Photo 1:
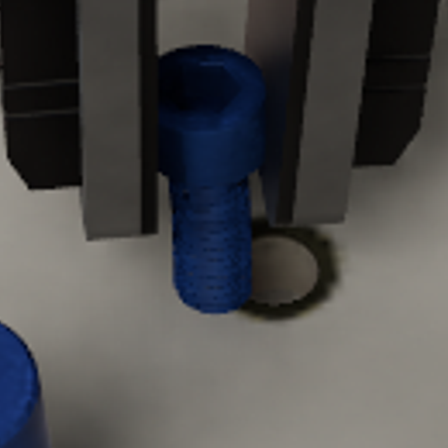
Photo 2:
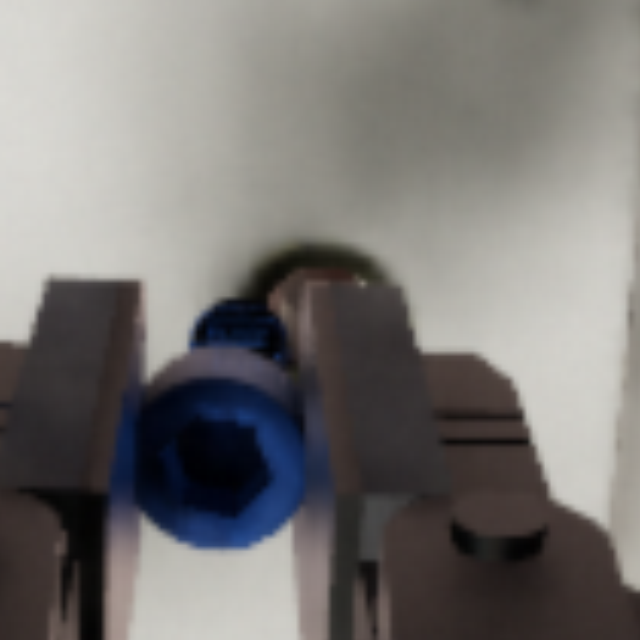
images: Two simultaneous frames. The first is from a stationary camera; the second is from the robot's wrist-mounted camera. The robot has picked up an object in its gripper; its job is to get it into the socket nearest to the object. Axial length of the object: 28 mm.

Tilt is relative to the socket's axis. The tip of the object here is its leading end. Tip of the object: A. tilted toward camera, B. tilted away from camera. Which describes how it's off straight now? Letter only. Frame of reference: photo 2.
B

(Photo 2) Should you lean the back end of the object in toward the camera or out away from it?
away

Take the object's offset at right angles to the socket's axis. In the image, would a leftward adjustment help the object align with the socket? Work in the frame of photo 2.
No

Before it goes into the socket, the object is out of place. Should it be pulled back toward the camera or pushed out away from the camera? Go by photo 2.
Pulled back

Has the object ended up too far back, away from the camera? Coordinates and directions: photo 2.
Yes

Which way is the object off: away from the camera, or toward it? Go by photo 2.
away
